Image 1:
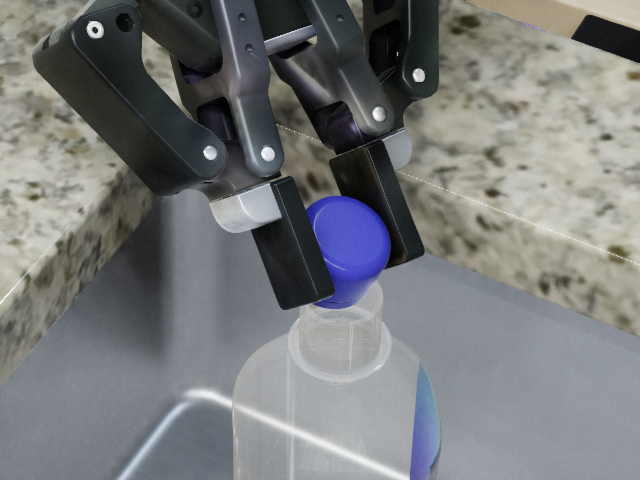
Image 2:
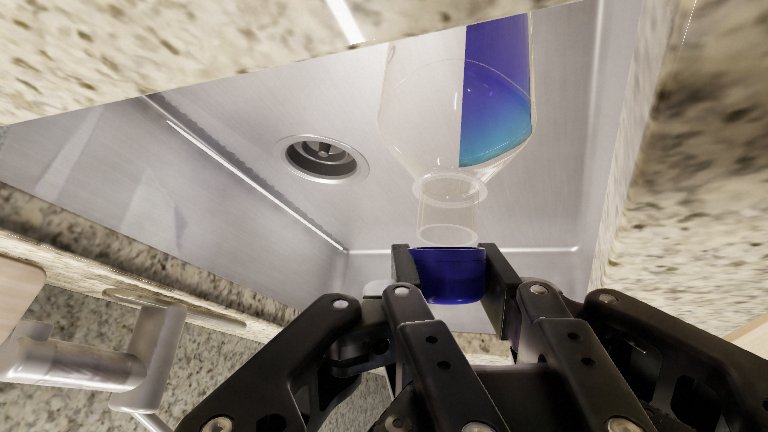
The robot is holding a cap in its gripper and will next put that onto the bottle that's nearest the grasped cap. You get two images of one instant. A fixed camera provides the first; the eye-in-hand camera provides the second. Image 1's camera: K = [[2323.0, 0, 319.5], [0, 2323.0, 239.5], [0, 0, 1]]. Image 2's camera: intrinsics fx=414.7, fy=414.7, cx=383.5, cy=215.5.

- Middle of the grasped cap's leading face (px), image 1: (325, 266)
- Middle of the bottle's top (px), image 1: (341, 295)
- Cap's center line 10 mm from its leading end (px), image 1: (337, 249)
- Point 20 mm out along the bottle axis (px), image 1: (343, 249)
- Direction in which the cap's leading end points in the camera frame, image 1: [-0.35, 0.50, 0.80]
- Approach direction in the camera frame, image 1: [-0.02, 0.70, 0.71]
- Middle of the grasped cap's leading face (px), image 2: (445, 248)
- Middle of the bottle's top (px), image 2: (446, 236)
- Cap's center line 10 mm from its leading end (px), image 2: (446, 273)
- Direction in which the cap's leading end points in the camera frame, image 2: [-0.01, -1.00, 0.04]
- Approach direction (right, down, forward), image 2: [0.12, -0.91, 0.40]
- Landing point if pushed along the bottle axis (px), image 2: (447, 229)
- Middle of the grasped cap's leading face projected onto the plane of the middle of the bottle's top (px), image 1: (324, 283)

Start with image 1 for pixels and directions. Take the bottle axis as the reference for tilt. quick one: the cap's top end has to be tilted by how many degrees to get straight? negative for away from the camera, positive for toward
-12°

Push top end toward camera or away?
away

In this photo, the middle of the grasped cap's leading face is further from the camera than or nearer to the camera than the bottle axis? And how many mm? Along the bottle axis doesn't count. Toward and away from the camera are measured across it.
Further, 4.7 mm

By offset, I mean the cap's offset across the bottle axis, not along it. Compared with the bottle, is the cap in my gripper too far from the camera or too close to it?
It's too far from the camera.

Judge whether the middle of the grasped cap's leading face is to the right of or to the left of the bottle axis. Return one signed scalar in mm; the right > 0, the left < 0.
-5.2

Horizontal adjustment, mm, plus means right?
5.2 mm
